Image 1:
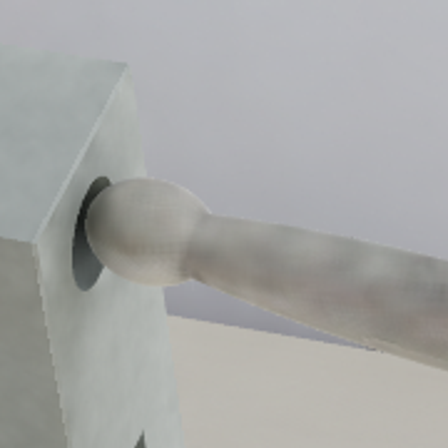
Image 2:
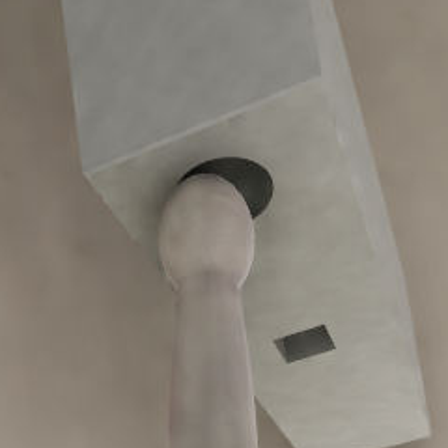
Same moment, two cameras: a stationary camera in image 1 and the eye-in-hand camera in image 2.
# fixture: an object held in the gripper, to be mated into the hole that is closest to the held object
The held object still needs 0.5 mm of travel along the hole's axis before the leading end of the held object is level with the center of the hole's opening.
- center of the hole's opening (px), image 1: (93, 233)
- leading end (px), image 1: (90, 214)
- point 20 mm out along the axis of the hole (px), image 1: (229, 257)
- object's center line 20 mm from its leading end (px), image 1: (220, 251)
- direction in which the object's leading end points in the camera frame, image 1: [-0.88, -0.23, 0.42]
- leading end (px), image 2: (205, 182)
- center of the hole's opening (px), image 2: (223, 195)
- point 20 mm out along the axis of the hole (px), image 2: (239, 311)
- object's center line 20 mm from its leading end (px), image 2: (208, 305)
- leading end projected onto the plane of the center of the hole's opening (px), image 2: (204, 178)
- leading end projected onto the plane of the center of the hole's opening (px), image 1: (86, 214)
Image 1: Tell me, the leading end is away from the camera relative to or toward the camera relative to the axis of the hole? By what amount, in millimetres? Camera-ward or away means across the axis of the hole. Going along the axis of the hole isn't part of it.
4.4 mm toward
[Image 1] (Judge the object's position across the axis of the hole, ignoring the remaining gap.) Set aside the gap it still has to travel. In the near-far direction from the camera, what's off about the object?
It's too near the camera.
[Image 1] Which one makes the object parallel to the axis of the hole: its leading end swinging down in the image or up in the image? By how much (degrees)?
5.2° down
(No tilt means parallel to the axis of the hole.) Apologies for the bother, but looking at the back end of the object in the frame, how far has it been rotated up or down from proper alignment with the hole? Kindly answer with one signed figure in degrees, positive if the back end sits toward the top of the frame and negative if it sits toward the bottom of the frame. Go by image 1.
-5.2°
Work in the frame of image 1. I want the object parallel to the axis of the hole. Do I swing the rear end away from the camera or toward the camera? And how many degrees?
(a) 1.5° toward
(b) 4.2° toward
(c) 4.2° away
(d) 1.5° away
c
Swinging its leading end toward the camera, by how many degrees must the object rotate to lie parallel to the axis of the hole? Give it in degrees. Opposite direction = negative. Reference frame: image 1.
4.2
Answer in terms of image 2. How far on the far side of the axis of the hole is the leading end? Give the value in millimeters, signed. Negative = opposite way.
-4.4
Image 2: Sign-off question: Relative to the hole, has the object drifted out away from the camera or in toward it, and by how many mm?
In toward the camera, 4.4 mm
